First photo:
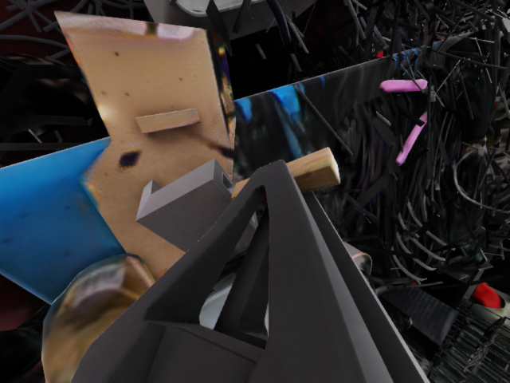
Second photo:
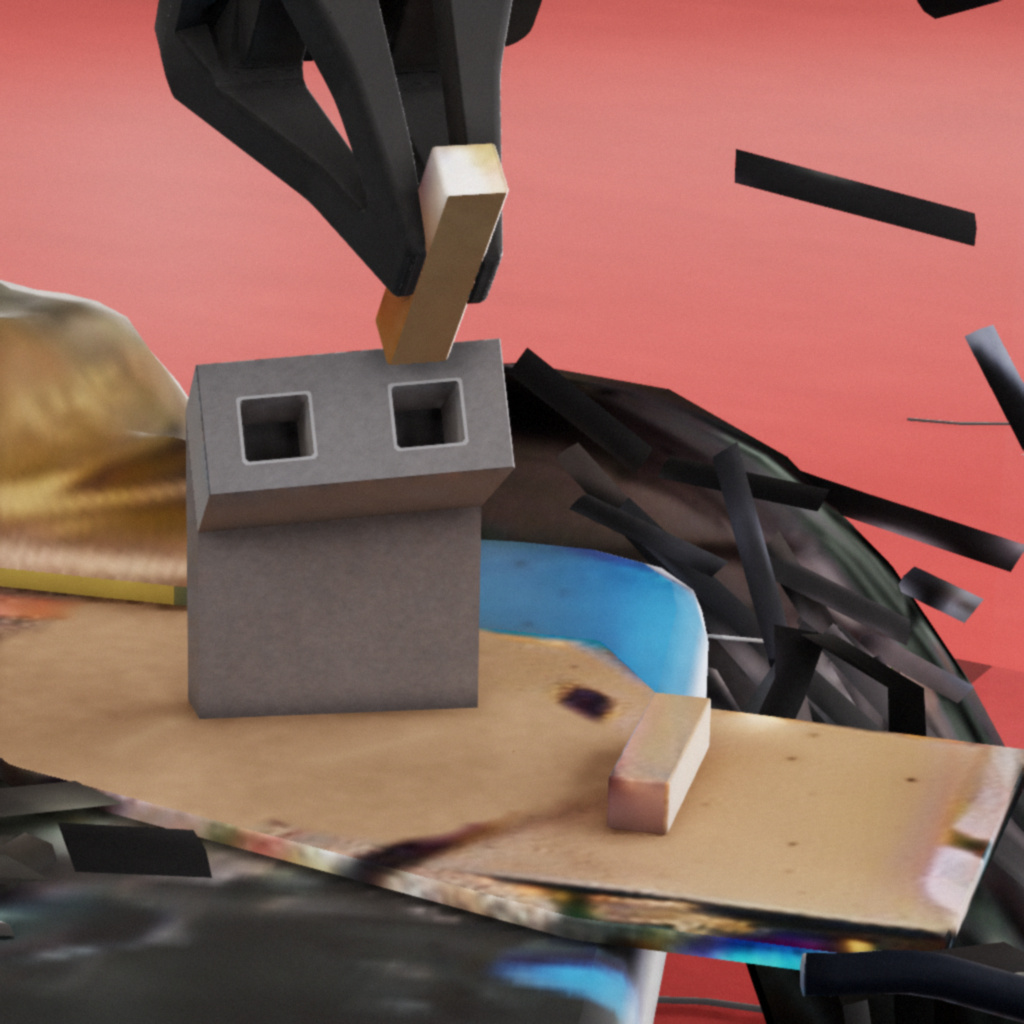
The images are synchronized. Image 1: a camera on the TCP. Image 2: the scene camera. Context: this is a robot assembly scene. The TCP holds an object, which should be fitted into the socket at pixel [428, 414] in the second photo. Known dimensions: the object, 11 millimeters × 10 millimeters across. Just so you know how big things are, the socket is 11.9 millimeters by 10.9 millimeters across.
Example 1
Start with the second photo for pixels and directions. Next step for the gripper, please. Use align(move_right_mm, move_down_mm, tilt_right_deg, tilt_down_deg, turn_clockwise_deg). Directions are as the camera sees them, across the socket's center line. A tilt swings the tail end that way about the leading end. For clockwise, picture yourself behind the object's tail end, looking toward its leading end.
align(3.7, 11.8, -6, 25, 3)
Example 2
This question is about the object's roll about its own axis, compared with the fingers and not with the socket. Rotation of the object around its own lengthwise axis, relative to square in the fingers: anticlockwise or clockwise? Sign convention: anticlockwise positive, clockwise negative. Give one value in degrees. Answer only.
-1.6
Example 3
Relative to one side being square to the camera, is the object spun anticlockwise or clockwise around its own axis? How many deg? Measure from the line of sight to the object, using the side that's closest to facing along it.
28.7 degrees anticlockwise
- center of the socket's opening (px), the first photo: x=228, y=184
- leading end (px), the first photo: x=240, y=195
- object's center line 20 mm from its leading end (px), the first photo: x=271, y=185
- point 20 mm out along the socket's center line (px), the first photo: x=258, y=169
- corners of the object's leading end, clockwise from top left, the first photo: x=235, y=182, x=248, y=194, x=244, y=208, x=230, y=197
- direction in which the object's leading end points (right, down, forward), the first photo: [-0.78, 0.25, 0.58]
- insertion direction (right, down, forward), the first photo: [-0.88, 0.44, 0.18]
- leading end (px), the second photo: x=410, y=341
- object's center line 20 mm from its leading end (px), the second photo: x=434, y=272
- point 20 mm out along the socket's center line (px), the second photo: x=440, y=395
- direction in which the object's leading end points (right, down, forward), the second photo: [-0.23, 0.54, 0.81]
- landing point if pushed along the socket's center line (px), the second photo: x=407, y=347
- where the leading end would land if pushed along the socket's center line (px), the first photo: x=231, y=200
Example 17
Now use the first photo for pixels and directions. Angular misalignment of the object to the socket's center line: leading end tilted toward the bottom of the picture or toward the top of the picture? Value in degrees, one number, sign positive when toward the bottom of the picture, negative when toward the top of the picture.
-5.4
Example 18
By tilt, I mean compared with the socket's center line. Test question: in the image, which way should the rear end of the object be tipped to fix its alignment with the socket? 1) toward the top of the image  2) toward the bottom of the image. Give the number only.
1
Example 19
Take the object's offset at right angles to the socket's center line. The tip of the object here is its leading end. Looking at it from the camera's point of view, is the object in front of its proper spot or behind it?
front
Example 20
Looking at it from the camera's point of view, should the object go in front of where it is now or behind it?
behind
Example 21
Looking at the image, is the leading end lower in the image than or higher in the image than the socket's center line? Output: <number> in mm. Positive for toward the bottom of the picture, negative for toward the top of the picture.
9
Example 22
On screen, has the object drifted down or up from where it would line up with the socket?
Down
